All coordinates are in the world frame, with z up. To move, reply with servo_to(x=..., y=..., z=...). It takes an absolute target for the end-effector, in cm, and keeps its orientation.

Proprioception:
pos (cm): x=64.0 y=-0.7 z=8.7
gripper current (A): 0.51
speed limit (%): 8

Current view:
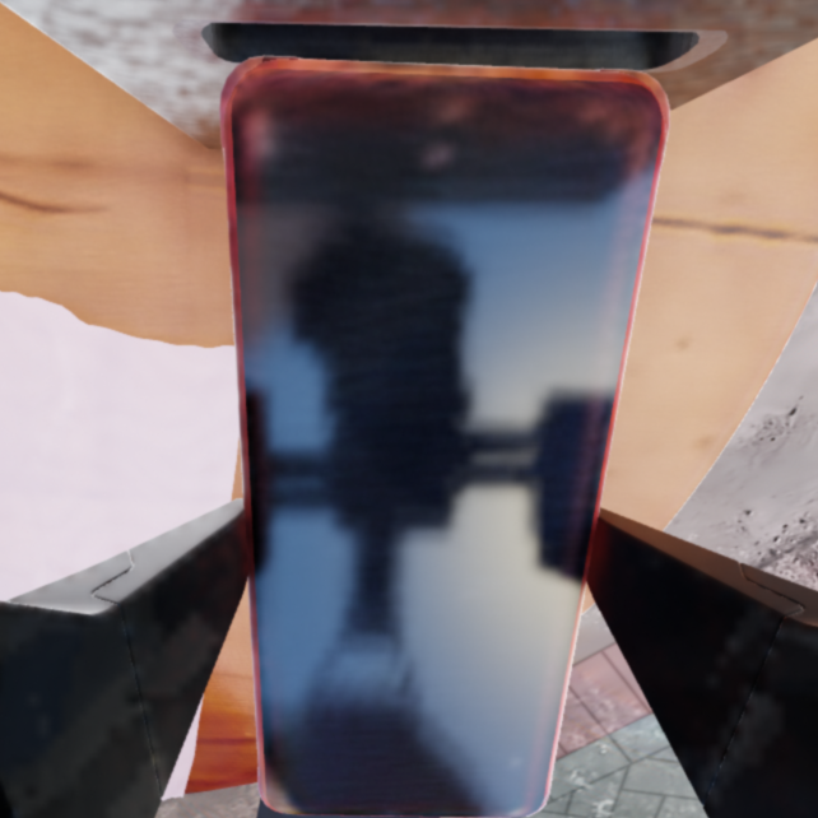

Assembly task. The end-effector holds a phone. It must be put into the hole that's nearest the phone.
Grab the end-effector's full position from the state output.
x=64.0 y=-0.7 z=8.7
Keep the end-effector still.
servo_to(x=64.0, y=-0.7, z=8.7)
